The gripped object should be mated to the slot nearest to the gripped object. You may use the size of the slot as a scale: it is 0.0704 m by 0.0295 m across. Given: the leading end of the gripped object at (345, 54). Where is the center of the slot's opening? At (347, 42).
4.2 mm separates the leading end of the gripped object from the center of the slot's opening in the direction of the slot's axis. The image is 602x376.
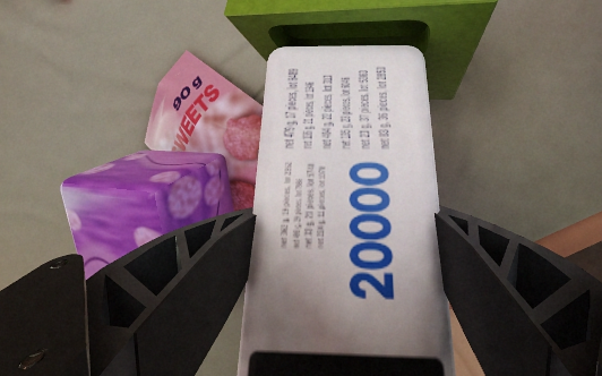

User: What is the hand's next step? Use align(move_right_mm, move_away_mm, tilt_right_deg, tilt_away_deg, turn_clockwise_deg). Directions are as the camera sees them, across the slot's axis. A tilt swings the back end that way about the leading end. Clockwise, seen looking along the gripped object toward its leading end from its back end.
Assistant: align(0.4, -4.0, -5, 0, -10)
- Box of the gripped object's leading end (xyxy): [274, 42, 417, 64]
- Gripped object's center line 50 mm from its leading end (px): (345, 164)
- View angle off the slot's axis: 59°
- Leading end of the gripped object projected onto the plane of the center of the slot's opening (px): (346, 46)
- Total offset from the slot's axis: 4.0 mm
